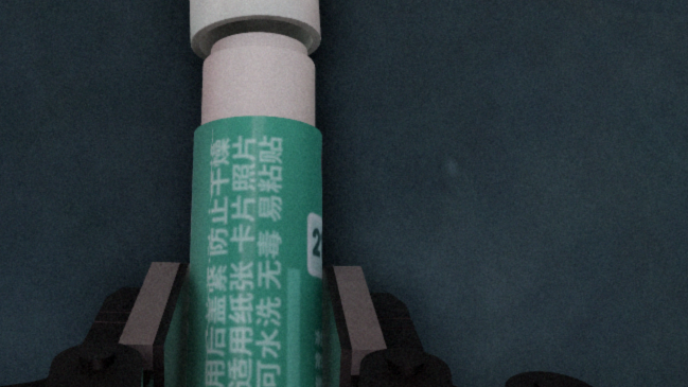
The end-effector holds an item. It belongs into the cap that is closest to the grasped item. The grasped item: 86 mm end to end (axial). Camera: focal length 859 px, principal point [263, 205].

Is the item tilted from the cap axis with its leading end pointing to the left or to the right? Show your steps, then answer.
Leading end at [259, 51]
50 mm back along its center line: [255, 312]
If it were straight, that would be at [270, 312]
The difference has a component of 14.8 px to the left
At about 5.59 px/mm, that's 14.8 / 5.59 = 2.6 mm
Its rear end leans asin(2.6 / 50) = 3° that way, so its leading end points to the right
So: Right

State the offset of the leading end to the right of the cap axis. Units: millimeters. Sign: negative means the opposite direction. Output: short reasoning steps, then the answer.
Leading end at [259, 51], cap at [255, 44]
Gap along the axis ≈ 1.6 mm
Pushed straight in, it lands at [259, 44]
Its miss has a component of 3.1 px to the right
Scale that way ≈ 5.2 px/mm
Offset = 3.1 / 5.2 = 0.6 mm
So: +0.6

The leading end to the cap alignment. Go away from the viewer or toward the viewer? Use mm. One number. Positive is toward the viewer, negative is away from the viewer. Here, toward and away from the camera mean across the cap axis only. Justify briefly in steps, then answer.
Leading end at [259, 51], cap at [255, 44]
Gap along the axis ≈ 1.6 mm
Pushed straight in, it lands at [259, 44]
Its miss has a component of 0.0 px away from the viewer
Scale that way ≈ 2.14 px/mm
Offset = 0.0 / 2.14 = 0.0 mm
So: 0.0

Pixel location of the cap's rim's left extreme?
[199, 46]

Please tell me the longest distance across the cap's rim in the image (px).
112 px

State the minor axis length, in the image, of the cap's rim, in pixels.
46 px

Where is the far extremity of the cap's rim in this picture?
[256, 66]

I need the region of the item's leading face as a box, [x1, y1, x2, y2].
[211, 31, 307, 70]

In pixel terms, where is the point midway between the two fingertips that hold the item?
[255, 328]

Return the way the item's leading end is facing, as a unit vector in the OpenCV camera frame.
[0.01, -0.97, 0.22]
